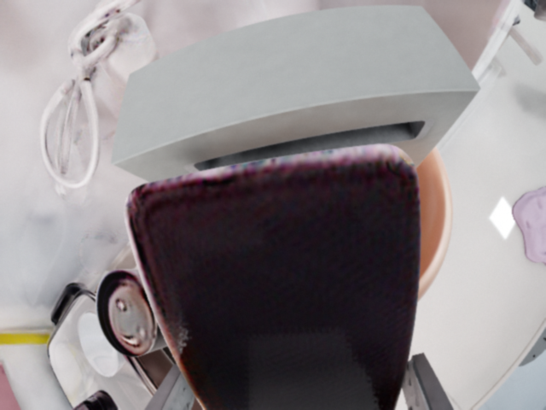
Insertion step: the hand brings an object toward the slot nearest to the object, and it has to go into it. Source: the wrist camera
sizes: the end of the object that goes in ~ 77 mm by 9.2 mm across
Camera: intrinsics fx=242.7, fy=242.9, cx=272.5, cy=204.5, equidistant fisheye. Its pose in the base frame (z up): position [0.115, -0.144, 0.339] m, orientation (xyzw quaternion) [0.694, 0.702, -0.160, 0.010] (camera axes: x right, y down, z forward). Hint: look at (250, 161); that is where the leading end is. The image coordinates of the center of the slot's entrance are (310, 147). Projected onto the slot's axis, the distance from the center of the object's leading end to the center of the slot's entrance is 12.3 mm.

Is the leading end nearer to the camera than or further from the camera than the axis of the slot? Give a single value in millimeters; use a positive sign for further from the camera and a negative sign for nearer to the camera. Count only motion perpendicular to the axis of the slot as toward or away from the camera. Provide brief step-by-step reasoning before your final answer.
Leading end at (250, 161), slot at (310, 147)
Gap along the axis ≈ 12.3 mm
Pushed straight in, it lands at (246, 118)
Its miss has a component of 38.1 px nearer to the camera
Scale that way ≈ 1.7 px/mm
Offset = 38.1 / 1.7 = 22.4 mm
Answer: -22.4
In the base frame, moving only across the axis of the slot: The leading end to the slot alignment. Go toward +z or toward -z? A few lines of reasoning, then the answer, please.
Move to the right ≈ 17.0 mm, along [-0.16, 0.98, -0.12]
Move further from the camera ≈ 22.4 mm, along [0.02, -0.12, -0.99]
z: 17.0 × -0.12 + 22.4 × -0.99 = -24.2 mm
Answer: -z
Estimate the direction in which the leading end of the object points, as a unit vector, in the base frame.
[-0.92, -0.11, 0.39]
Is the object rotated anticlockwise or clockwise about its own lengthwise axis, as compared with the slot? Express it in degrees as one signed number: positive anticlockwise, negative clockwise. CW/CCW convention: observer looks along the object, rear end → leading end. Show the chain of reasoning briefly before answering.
Across its leading end, its midline runs from (135, 185) to (392, 141)
Matched to the slot, that would run from (139, 185) to (394, 140)
So it's rolled about 3° clockwise
Answer: -3
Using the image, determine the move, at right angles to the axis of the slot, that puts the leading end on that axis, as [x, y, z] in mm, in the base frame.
[-2.3, 14.0, -24.3]
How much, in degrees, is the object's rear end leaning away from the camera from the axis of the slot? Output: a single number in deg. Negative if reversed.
23
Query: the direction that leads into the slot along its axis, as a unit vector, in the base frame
[-0.99, -0.17, 0.00]
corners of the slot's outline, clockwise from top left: (190, 164), (427, 120), (415, 139), (208, 177)
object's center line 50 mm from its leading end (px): (282, 337)
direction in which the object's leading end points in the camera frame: [-0.16, -0.98, -0.15]
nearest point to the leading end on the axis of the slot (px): (317, 181)
